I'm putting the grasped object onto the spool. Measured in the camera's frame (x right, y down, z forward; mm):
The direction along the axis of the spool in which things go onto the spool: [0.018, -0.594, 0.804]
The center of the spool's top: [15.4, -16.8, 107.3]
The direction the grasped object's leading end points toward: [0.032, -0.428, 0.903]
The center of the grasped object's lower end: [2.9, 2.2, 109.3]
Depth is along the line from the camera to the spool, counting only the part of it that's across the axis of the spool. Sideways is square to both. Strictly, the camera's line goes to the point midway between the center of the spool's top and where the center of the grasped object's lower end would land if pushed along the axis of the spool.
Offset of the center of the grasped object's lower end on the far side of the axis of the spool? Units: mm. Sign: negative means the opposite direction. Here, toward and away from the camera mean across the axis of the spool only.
15
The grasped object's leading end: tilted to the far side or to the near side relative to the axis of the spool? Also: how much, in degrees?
Far side, 11°
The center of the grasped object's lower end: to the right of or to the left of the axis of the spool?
Left
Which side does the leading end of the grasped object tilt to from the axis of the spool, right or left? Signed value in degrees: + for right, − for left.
-1
